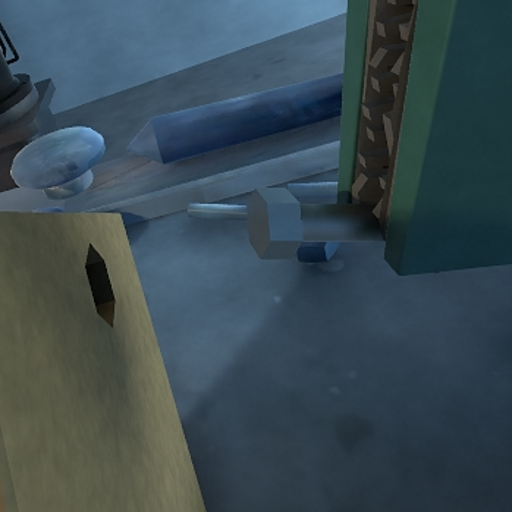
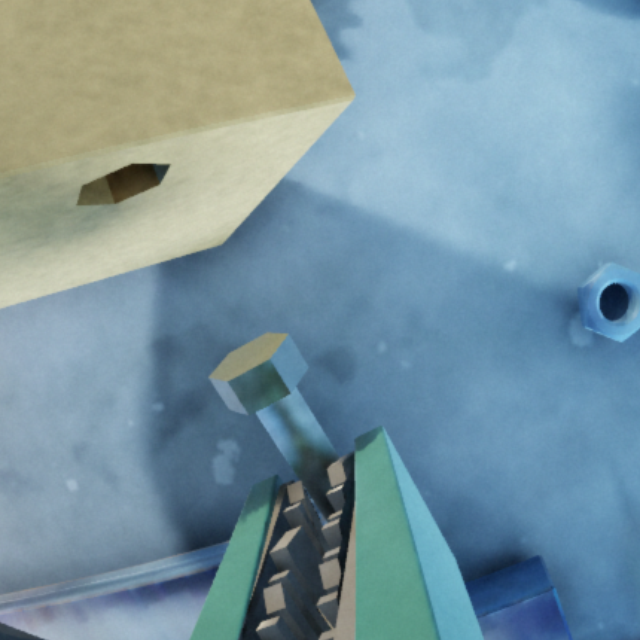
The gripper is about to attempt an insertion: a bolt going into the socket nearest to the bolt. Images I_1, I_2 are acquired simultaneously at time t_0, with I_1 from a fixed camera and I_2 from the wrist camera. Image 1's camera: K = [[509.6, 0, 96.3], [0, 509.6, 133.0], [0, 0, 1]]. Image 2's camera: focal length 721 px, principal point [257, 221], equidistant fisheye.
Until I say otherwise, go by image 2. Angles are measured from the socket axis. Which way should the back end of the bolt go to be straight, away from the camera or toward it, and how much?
Toward the camera, 20 degrees.
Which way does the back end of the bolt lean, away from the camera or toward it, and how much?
Away from the camera, 20 degrees.
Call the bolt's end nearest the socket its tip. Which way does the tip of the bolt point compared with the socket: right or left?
Left
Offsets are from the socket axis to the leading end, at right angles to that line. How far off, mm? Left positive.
-7.2 mm
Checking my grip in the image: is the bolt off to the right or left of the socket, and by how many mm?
Right, 7.2 mm
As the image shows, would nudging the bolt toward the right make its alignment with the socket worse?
Yes
